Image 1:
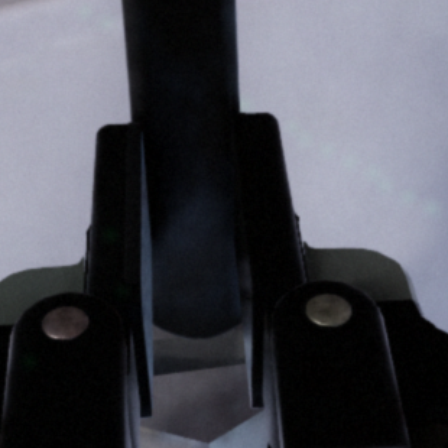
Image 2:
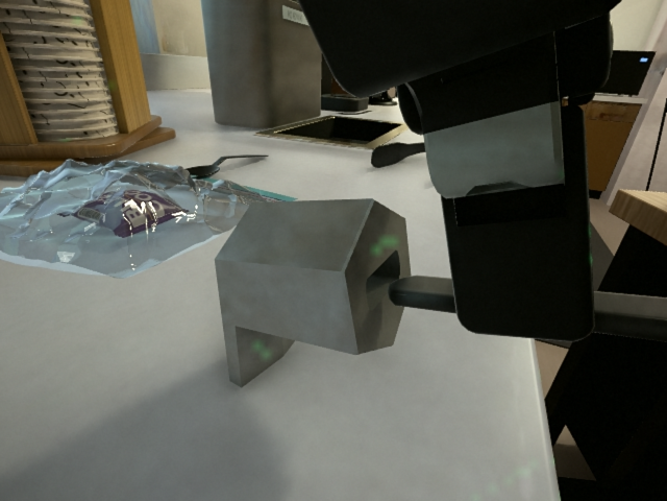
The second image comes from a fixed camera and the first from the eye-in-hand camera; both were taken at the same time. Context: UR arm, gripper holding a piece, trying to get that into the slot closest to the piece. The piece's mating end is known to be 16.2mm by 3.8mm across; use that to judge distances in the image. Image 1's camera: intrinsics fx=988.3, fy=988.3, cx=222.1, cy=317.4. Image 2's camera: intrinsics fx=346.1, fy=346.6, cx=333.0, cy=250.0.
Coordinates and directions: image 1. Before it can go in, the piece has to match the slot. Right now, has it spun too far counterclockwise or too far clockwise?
clockwise
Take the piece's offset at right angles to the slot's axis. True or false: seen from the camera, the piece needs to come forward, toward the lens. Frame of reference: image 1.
True
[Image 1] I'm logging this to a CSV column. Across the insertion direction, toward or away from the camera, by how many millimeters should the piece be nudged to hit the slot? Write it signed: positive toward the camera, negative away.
2
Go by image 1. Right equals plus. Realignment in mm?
-2 mm
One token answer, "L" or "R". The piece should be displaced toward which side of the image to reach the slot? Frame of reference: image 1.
L
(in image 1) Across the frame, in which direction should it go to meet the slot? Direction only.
left
